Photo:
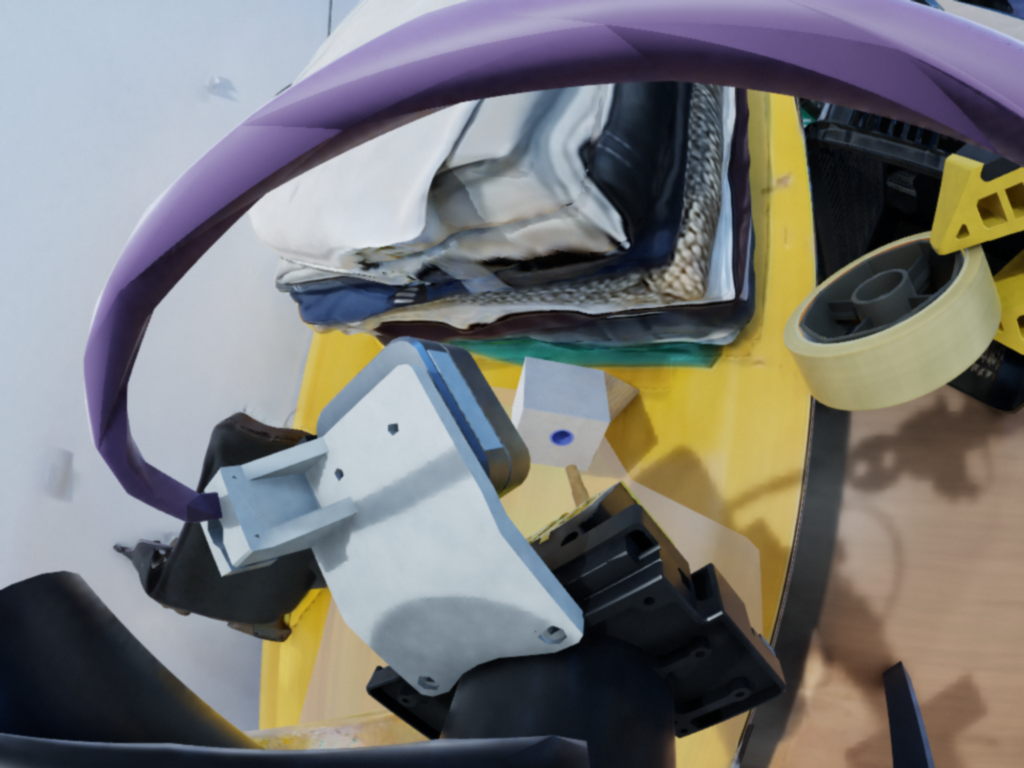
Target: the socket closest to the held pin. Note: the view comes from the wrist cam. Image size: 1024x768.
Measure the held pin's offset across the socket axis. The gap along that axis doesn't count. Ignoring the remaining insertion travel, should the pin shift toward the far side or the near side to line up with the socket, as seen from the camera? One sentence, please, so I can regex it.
It should shift toward the far side.
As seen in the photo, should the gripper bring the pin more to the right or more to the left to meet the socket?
It should bring it more to the left.
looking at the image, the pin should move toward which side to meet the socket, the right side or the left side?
the left side
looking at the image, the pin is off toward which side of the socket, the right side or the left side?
the right side
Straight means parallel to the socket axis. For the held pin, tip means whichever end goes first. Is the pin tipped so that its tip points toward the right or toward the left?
Its tip points toward the left.
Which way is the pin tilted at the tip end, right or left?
Left
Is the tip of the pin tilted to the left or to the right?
The tip is tilted to the left.
